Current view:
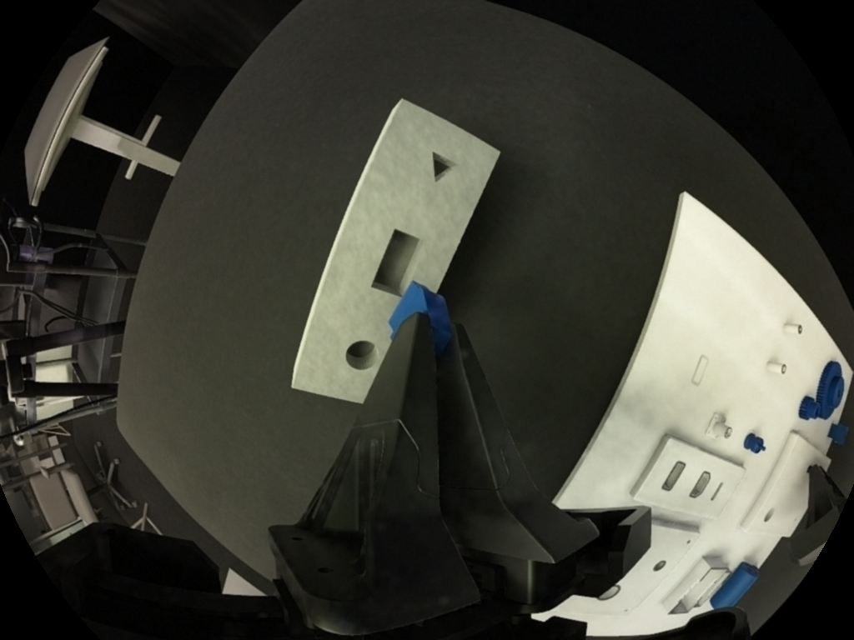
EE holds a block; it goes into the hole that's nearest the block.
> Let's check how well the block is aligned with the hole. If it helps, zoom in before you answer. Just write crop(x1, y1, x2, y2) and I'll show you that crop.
crop(290, 170, 510, 390)
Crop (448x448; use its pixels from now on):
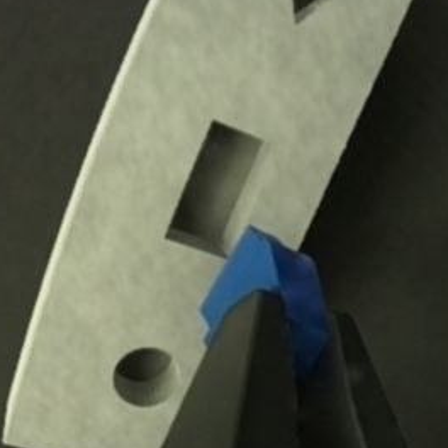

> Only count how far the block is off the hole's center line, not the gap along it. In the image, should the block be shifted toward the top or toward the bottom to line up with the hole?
Toward the top

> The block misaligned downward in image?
Yes

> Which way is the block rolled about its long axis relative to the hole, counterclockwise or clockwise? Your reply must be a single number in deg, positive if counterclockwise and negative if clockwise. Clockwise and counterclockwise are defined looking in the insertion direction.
-6

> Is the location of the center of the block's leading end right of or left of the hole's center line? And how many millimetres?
Left, 2.3 mm

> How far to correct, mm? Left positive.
-2.3 mm

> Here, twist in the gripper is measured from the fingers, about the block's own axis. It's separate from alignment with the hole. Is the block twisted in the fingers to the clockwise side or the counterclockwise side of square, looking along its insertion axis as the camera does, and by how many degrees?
the clockwise side, 5 degrees

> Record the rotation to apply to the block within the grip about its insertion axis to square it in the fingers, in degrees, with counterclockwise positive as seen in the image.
+5°

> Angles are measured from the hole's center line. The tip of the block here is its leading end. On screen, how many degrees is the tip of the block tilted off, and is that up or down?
7°, up

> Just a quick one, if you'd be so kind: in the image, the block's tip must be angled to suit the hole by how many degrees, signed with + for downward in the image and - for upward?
+7°

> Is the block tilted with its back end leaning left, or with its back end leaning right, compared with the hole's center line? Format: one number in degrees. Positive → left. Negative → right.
-5

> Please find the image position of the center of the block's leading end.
(237, 273)

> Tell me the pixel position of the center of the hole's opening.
(221, 192)

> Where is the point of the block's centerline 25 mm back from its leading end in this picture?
(291, 349)

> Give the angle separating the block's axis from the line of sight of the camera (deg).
33°

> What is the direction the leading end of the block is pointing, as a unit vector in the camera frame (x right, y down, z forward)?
[-0.37, -0.49, 0.79]

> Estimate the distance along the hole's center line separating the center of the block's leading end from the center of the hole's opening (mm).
23.4 mm

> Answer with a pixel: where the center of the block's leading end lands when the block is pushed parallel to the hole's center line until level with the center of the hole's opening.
(212, 235)

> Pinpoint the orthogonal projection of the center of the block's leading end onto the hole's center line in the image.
(249, 222)

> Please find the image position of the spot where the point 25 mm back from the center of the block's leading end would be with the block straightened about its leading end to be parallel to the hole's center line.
(278, 333)
